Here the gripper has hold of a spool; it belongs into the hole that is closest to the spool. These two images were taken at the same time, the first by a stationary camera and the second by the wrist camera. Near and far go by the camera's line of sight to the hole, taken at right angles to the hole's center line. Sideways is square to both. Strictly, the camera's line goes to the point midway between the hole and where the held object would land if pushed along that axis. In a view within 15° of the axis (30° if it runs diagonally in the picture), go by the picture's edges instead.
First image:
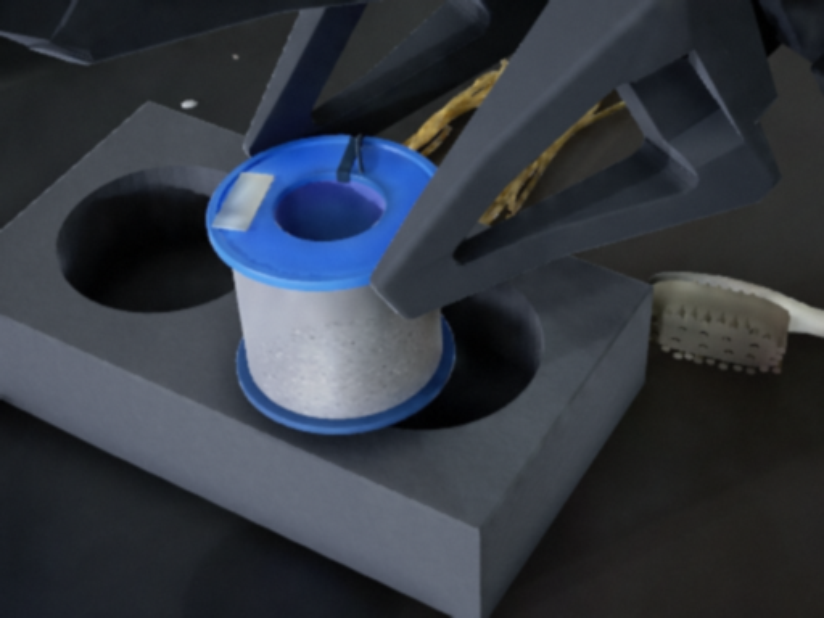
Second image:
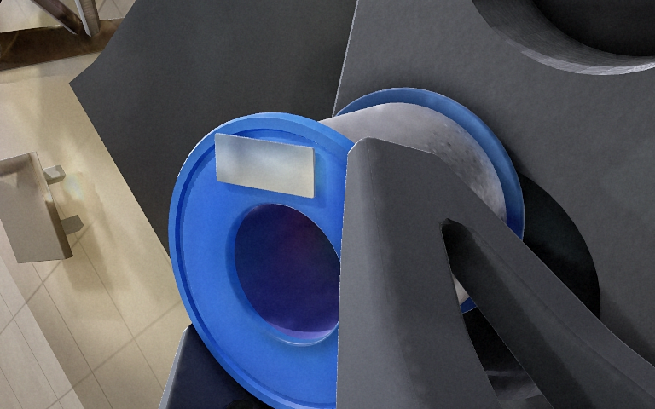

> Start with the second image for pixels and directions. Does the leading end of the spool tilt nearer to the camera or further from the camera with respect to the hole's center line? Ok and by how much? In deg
Further, 4 degrees
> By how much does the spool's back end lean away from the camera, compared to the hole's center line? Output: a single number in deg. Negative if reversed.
-4
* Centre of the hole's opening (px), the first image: (425, 340)
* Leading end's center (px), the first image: (346, 358)
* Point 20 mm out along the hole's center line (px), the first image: (422, 274)
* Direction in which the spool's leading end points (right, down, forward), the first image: [0.06, 0.76, 0.65]
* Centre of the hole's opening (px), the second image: (466, 281)
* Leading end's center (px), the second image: (409, 205)
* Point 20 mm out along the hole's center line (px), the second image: (414, 321)
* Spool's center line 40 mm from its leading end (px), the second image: (287, 272)
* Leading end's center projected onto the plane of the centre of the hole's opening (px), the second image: (416, 201)
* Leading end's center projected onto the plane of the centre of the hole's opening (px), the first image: (346, 367)
